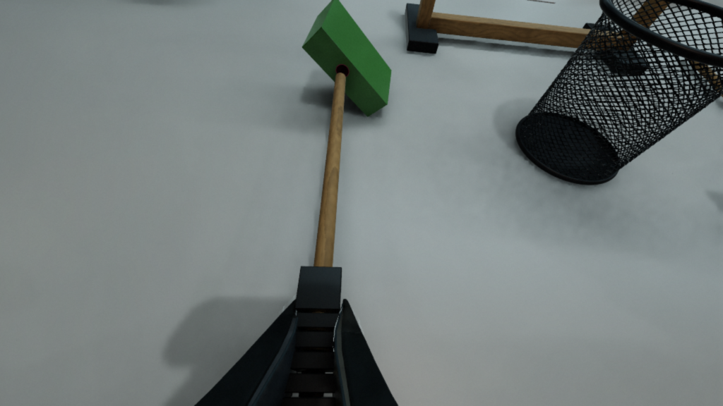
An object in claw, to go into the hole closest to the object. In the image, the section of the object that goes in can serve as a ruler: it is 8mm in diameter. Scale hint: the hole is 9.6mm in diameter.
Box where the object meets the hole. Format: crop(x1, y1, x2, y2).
crop(290, 30, 390, 130)
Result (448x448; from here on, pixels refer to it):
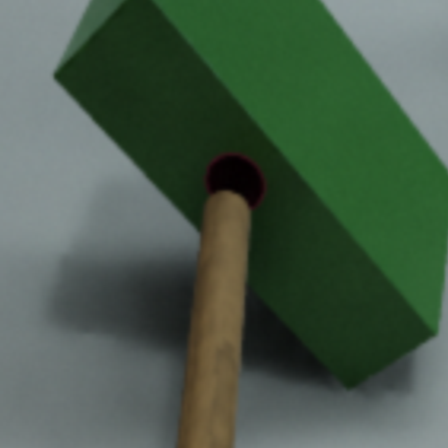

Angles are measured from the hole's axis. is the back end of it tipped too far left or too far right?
right

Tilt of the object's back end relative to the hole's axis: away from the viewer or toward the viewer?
Toward

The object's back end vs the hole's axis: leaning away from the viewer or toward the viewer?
Toward

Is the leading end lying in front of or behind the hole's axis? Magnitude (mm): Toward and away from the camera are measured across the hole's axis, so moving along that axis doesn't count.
Behind, 2.9 mm

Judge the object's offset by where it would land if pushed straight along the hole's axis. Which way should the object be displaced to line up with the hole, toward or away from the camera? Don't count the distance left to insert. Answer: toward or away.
toward

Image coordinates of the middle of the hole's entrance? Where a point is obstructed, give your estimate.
(235, 183)

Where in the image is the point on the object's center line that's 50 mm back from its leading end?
(210, 391)

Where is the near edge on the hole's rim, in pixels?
(243, 157)

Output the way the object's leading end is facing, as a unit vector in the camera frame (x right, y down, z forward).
[0.00, -0.81, 0.59]

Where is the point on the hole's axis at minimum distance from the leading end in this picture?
(231, 195)

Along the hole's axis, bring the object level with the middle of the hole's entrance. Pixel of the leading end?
(230, 199)
